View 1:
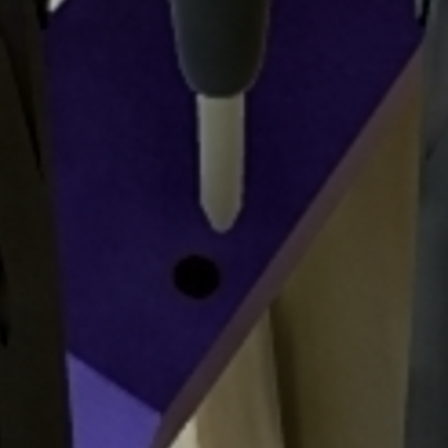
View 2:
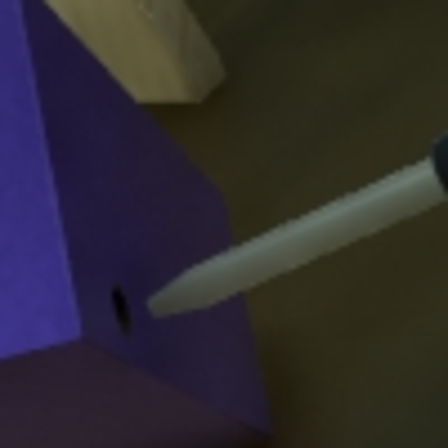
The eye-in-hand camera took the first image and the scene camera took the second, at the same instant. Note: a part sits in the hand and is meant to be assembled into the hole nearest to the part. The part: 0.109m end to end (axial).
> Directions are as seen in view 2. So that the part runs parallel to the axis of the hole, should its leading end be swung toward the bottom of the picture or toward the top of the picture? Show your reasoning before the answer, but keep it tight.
Leading end at (152,308)
30 mm back along its center line: (402,195)
If it were straight, that would be at (418,236)
The difference has a component of 44.1 px toward the top of the picture
At about 9.29 px/mm, that's 44.1 / 9.29 = 4.7 mm
Its back end leans asin(4.7 / 30) = 9° that way, so its leading end points toward the bottom of the picture
=> up
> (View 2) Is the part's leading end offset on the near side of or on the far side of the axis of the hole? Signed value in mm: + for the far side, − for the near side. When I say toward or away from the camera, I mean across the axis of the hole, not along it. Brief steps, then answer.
View 2: leading end at (152,308), hole at (121,310)
View 1: leading end at (221,222), hole at (196,276)
Let g be the gap along the axis, d the offset away from view 2's camera, and s the offset downward in view 2
s ≈ 0.7 mm
In view 2 it looks 3.4 mm out along the axis: 0.97 g + 0.25 d = 3.4
In view 1 it looks 7.1 mm out along the axis: 0.46 g + 0.89 d + 0.01 s = 7.1
Solving: g = 1.7 mm, d = 7.1 mm
=> 7.1
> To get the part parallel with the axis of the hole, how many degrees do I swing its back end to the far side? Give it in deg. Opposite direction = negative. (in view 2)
5
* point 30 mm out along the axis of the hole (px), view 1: (243,148)
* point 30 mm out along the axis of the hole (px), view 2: (396,236)
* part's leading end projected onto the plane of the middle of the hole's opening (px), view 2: (137,312)
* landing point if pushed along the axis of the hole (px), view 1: (219,229)
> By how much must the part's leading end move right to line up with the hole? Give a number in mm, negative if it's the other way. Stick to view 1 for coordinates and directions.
-0.6
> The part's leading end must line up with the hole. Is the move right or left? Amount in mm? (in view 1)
left, 0.6 mm
